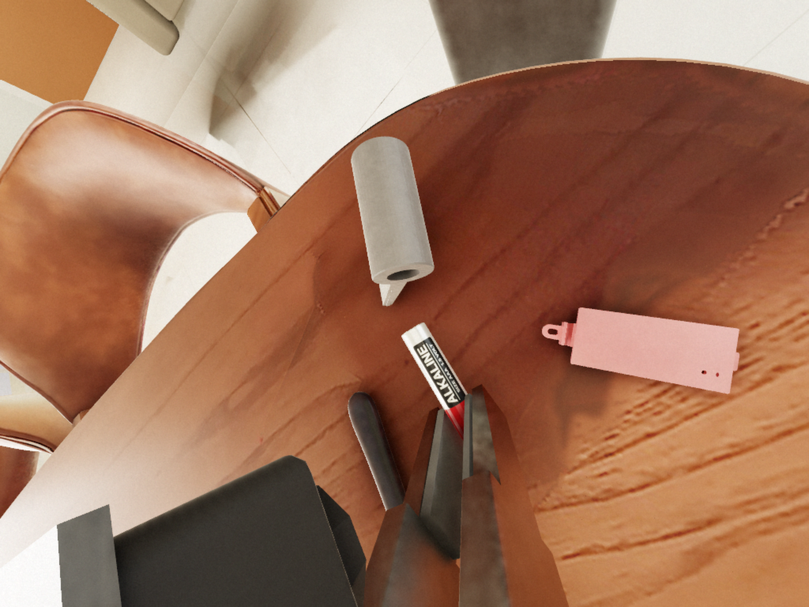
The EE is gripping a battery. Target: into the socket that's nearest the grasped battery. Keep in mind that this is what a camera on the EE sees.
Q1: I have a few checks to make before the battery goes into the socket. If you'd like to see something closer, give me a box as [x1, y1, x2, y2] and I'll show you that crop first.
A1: [270, 200, 510, 440]
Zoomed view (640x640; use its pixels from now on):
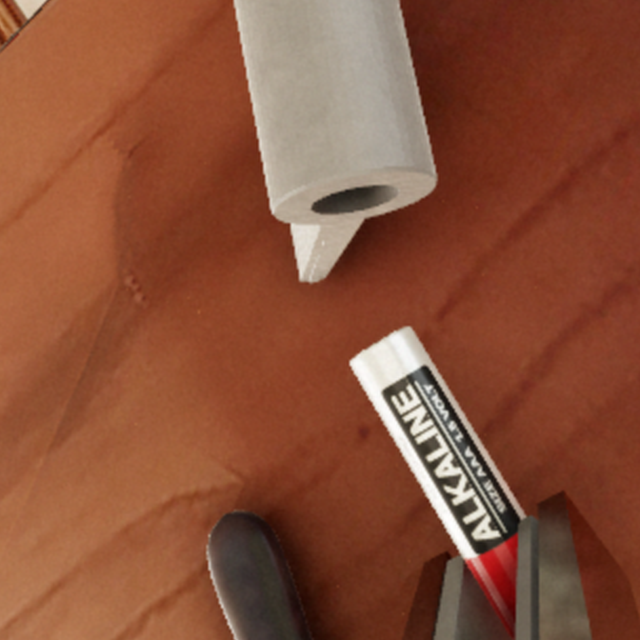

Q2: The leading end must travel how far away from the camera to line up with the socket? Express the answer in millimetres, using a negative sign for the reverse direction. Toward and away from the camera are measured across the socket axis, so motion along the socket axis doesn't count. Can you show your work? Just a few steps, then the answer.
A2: Leading end at (378, 342), socket at (355, 200)
Gap along the axis ≈ 20.5 mm
Pushed straight in, it lands at (351, 206)
Its miss has a component of 5.1 px away from the camera
Scale that way ≈ 1.75 px/mm
Offset = 5.1 / 1.75 = 2.9 mm
So: -2.9
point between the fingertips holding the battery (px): (522, 574)
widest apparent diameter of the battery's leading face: 72 px
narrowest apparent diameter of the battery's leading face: 5 px
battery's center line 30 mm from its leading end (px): (490, 530)
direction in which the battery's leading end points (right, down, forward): [-0.51, -0.85, 0.15]
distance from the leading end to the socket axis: 3.0 mm
